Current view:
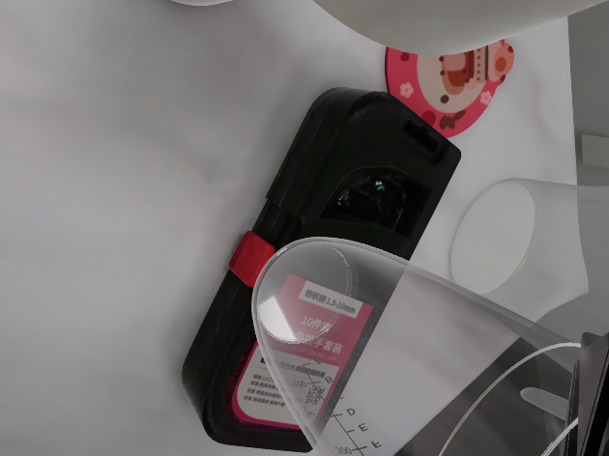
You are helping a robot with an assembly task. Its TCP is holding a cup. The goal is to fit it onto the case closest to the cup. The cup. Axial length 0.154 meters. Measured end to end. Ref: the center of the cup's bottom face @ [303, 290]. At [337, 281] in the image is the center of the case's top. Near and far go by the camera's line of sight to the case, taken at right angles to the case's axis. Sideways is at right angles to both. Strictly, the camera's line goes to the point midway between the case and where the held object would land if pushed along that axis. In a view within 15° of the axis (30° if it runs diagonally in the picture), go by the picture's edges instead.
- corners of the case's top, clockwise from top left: [367, 73], [465, 152], [312, 454], [174, 444]
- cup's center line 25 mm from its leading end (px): [326, 311]
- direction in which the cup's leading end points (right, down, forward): [-0.47, -0.20, 0.86]
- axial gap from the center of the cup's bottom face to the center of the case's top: 5.2 mm
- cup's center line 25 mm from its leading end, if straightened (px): [328, 312]
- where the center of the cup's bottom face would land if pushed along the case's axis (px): [298, 286]
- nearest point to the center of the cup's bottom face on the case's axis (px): [342, 285]
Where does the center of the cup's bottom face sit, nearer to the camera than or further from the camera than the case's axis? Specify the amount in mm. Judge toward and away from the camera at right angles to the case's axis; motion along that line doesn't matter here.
21.1 mm nearer
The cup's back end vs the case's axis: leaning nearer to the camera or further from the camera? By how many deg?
4° nearer
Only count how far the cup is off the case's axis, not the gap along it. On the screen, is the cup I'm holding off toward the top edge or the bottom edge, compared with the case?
bottom
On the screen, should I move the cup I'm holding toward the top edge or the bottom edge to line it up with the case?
top
